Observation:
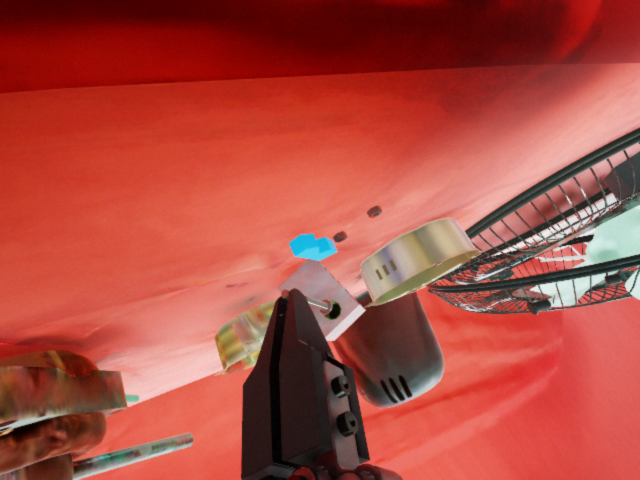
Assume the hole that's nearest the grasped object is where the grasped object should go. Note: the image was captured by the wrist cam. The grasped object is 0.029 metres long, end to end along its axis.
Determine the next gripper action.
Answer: Tilt the grasped object's tail end 24 degrees to the right and 6 degrees toward the bottom of the picture, pivoting on its leading end. Move the grasped object 3 mm to the left and 1 mm toward the top of the picture. Then slide it straight in.
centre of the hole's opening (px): (331, 309)
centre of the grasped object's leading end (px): (328, 307)
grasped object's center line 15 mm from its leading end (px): (307, 301)
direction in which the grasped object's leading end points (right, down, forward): [0.59, 0.32, 0.74]
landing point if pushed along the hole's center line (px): (337, 311)
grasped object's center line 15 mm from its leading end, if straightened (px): (321, 304)
